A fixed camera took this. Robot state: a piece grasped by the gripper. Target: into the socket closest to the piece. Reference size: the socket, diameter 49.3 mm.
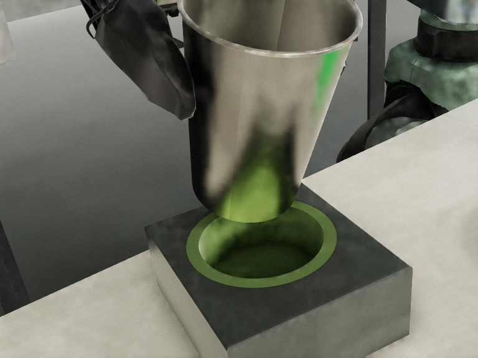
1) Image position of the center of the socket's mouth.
[260, 237]

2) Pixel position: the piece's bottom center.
[244, 185]

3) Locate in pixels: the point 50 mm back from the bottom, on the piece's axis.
[258, 86]

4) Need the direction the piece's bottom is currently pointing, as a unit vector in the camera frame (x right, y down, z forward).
[-0.10, 0.73, 0.68]

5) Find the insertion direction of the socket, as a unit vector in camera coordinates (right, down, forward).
[0.11, 0.86, 0.49]

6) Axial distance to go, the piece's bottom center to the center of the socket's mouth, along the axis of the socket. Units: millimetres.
10 mm

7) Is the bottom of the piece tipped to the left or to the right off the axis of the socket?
left

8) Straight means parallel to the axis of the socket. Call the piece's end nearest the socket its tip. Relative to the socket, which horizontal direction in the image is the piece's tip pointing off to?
Left

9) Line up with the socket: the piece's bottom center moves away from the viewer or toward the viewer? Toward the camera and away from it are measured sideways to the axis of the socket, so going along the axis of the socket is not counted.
toward

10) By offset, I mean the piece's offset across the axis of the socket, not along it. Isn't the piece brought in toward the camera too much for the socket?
No

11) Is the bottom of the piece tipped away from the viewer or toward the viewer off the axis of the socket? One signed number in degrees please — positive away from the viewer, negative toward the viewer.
13.9

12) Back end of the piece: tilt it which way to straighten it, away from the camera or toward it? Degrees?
Away from the camera, 13.9°
